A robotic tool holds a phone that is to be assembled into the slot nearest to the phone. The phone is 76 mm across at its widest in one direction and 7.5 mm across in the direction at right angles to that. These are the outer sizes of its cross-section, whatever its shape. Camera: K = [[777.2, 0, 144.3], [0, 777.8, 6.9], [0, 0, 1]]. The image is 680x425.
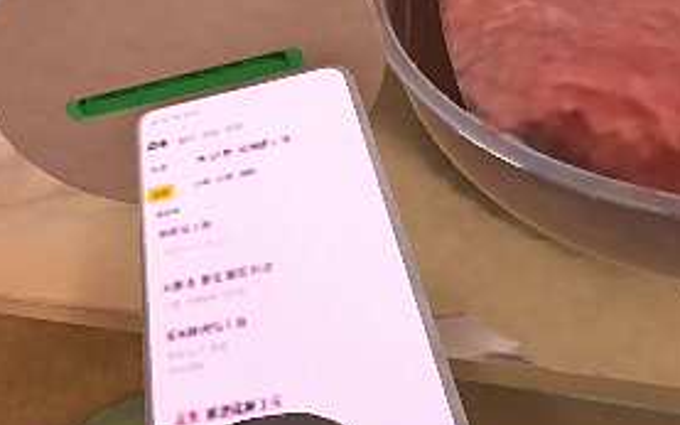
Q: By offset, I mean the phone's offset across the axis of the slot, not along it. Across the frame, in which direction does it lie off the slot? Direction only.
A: right
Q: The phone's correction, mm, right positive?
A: -20 mm
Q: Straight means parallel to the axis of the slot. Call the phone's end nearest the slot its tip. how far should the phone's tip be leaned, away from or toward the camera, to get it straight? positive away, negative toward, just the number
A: +2°
